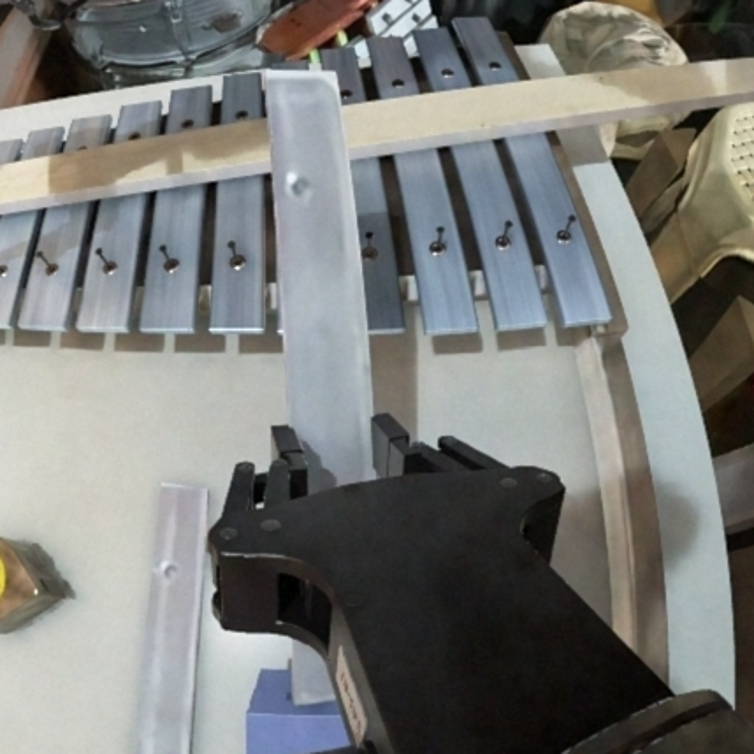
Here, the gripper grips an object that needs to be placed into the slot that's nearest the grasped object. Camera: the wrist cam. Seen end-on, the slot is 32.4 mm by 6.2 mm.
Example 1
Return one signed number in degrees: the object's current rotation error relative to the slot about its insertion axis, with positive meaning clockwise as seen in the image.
-16
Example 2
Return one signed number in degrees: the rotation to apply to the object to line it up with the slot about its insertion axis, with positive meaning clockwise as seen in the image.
16
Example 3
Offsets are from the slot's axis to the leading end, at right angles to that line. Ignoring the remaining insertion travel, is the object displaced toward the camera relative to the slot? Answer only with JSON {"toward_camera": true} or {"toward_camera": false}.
{"toward_camera": true}
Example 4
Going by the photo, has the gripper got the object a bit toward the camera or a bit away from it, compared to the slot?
A bit toward the camera, 7.9 mm.
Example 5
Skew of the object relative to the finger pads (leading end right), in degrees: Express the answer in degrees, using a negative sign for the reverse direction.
-1
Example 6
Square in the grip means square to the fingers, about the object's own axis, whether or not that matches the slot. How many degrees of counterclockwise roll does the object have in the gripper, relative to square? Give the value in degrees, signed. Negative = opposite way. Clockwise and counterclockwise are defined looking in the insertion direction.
2
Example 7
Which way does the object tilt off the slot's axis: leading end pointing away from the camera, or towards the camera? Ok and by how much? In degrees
0 deg
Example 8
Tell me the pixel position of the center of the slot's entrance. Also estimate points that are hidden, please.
(326, 696)
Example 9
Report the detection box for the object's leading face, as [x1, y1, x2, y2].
[293, 688, 375, 708]
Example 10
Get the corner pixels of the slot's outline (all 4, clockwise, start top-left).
(285, 691), (367, 691), (367, 699), (284, 700)
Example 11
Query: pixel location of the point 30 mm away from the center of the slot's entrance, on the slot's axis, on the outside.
(328, 637)
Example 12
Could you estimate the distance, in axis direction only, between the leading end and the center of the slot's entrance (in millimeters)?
4.5
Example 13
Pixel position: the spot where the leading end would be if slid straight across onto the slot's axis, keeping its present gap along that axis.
(326, 688)
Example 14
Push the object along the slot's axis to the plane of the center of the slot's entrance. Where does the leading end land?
(334, 707)
